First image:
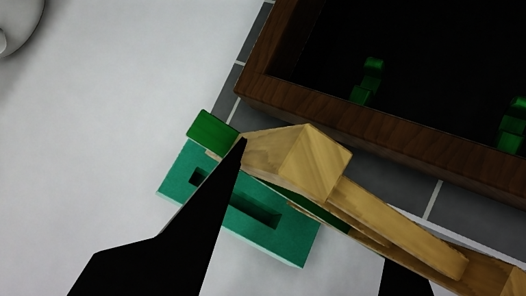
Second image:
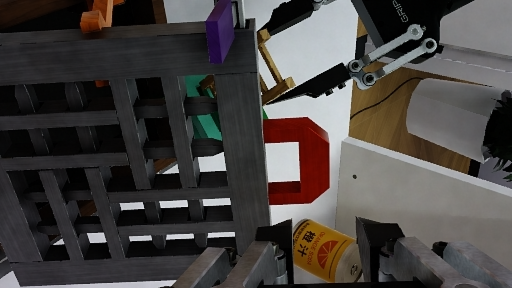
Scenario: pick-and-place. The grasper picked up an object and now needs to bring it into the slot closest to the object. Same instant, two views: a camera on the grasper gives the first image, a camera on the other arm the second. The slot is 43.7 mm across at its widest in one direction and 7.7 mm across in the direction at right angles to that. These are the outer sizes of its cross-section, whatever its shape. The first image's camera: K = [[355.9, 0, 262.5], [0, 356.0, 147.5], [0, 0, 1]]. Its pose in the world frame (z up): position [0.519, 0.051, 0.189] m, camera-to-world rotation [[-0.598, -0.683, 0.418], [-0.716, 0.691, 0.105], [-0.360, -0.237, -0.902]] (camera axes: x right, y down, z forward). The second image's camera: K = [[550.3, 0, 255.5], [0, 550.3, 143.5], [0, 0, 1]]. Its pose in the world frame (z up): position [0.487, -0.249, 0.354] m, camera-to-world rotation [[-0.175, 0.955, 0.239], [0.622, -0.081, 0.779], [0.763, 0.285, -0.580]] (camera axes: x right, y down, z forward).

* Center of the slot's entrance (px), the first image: (237, 198)
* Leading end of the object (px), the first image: (259, 175)
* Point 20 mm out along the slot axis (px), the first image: (251, 195)
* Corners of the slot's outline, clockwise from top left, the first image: (197, 166), (282, 214), (275, 230), (188, 182)
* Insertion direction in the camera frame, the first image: [-0.35, 0.20, 0.92]
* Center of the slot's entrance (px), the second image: (211, 107)
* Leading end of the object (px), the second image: (214, 105)
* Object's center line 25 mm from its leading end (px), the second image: (229, 94)
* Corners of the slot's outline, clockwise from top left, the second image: (195, 86), (202, 82), (227, 128), (219, 132)
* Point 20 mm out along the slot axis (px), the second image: (218, 101)
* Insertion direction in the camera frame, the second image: [-0.35, 0.18, 0.92]
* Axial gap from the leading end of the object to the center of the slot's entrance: 25.4 mm
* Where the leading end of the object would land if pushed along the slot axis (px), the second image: (206, 113)
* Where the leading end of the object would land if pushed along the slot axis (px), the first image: (239, 183)
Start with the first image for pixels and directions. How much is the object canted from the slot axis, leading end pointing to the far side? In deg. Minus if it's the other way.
+9
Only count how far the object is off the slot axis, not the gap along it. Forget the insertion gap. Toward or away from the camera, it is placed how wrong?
Too far away from the camera
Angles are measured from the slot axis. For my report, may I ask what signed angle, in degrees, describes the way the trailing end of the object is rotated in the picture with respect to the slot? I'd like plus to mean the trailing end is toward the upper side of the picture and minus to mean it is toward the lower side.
-10°
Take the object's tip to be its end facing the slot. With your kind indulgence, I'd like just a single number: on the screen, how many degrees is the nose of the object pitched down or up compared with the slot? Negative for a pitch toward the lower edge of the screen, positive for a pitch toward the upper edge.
+10°
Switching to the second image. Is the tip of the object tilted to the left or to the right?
The tip is tilted to the left.
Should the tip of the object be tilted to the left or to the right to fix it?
The tip should be tilted to the right.
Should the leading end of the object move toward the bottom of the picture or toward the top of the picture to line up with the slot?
Up
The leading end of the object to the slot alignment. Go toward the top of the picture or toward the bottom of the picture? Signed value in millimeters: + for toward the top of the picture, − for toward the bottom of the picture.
+5.3
